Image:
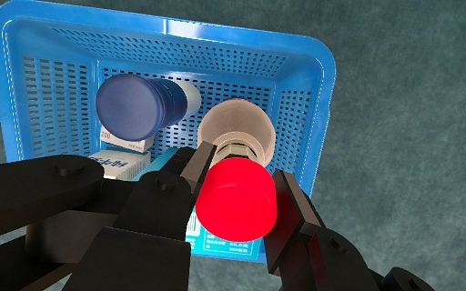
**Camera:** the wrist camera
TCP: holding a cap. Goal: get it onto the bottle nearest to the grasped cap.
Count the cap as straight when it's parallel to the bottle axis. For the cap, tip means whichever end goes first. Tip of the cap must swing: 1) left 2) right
1

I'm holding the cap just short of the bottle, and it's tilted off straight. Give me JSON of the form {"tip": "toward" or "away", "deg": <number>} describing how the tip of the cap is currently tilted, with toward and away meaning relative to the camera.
{"tip": "toward", "deg": 13}

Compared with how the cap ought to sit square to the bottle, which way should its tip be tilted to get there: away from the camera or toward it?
Away from the camera
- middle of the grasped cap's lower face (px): [239, 186]
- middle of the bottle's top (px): [235, 174]
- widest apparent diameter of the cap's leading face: 70 px
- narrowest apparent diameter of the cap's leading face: 55 px
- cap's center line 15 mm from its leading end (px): [235, 212]
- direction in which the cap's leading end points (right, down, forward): [0.12, -0.46, 0.88]
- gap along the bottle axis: 11.3 mm
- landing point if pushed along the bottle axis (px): [238, 175]
